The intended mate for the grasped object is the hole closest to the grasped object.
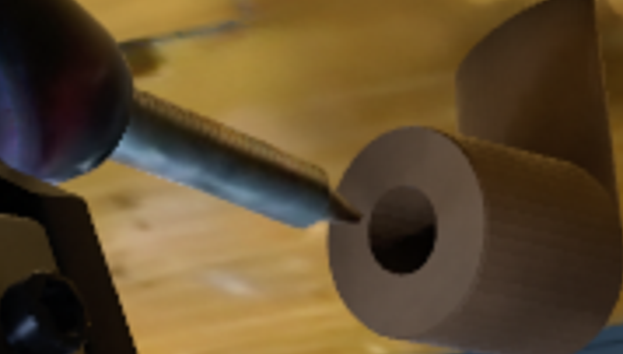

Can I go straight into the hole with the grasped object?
Not yet. Swing the grasped object's tail end 6° toward the bottom of the picture and 5° to the far side, pivoting on its leading end. Move the grasped object 3.9 mm to the near side. Then push it straight in.
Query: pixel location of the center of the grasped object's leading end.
(359,218)
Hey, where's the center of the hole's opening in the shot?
(401,230)
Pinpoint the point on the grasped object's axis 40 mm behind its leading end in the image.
(79,107)
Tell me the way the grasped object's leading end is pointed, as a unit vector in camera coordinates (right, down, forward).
[0.76, 0.34, 0.55]
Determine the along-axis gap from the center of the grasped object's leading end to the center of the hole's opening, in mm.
2.2 mm
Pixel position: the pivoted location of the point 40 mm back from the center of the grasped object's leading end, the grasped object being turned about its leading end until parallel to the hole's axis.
(45,151)
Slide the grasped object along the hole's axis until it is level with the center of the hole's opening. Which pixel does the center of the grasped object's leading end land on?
(374,221)
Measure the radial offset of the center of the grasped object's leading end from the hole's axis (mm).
3.9 mm
